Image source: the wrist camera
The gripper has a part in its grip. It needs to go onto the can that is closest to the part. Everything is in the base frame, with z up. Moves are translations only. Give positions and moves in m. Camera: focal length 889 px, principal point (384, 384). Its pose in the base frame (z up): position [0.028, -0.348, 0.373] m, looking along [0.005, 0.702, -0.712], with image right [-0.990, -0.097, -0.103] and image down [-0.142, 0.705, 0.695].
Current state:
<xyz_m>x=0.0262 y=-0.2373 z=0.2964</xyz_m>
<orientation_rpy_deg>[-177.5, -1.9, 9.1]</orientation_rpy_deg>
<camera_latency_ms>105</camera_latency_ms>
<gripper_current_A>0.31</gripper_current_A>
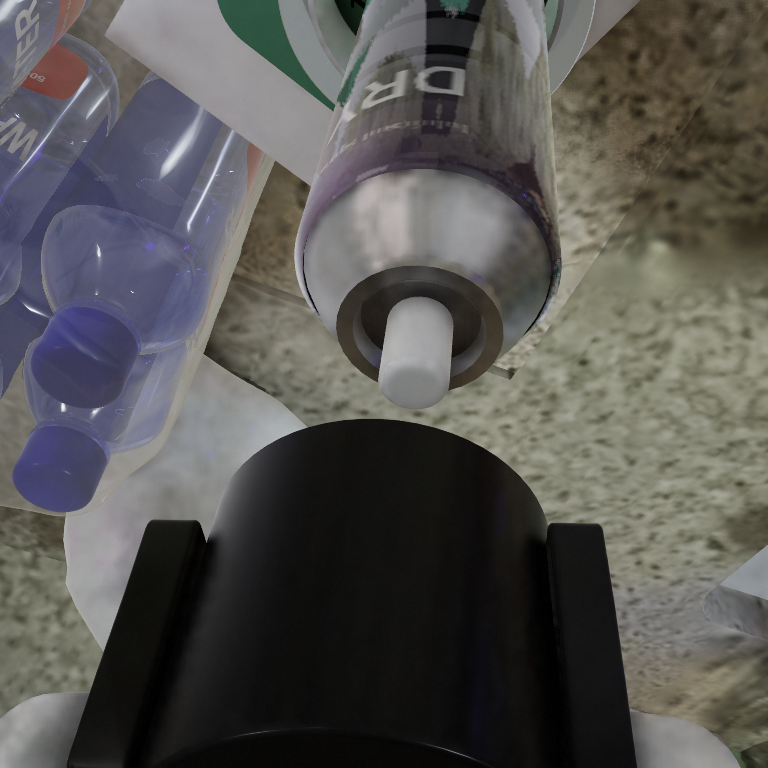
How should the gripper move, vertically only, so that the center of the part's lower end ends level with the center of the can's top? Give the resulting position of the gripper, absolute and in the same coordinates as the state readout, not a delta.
x=0.0262 y=-0.2373 z=0.2707

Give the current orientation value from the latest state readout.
[-177.5, -1.9, 9.1]

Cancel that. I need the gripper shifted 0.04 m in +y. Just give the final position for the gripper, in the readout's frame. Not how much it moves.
x=0.0262 y=-0.1973 z=0.2964
